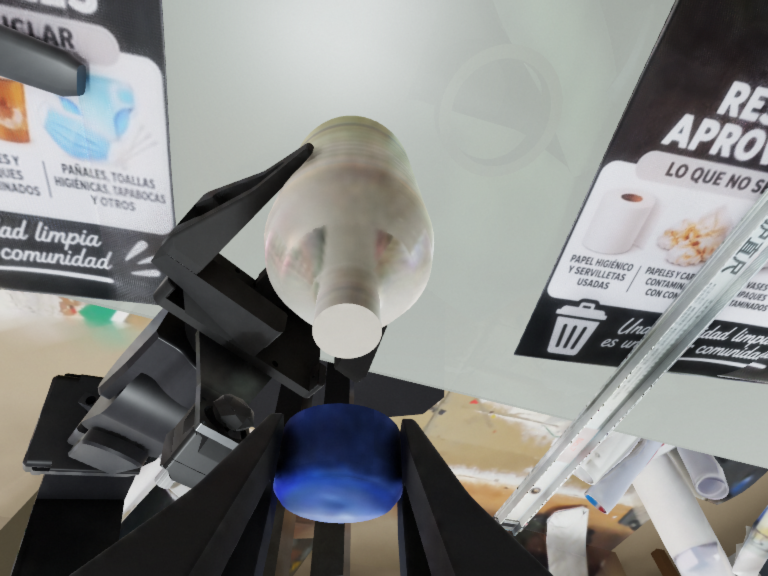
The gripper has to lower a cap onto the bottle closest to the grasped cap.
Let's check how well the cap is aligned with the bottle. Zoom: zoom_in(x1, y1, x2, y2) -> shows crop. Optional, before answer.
zoom_in(180, 210, 500, 530)
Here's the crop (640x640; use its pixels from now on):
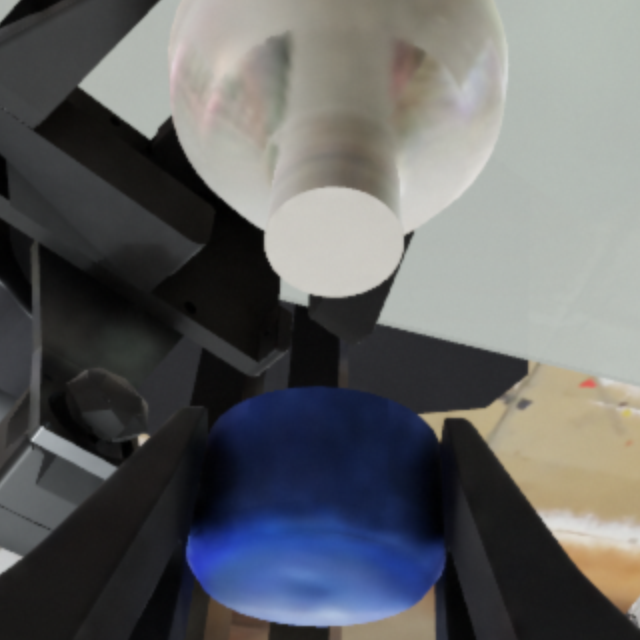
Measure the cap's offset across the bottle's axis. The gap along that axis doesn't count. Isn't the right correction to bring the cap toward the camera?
No
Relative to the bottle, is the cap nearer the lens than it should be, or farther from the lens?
Nearer
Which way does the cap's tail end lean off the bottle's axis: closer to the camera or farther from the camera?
farther
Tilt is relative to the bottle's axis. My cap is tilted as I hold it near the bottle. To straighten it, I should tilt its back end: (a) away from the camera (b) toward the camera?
b
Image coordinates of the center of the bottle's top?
(334, 244)
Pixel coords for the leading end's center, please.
(324, 453)
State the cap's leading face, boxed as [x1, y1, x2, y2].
[207, 386, 439, 509]
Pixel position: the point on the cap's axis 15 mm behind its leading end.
(315, 579)
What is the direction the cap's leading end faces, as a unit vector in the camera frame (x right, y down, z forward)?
[-0.01, -0.65, 0.76]
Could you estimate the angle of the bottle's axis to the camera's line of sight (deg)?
38°
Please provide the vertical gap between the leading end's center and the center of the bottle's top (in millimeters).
48 mm
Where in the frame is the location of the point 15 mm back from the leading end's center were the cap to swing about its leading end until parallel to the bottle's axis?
(319, 568)
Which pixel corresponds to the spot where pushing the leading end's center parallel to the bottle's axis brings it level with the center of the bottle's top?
(334, 217)
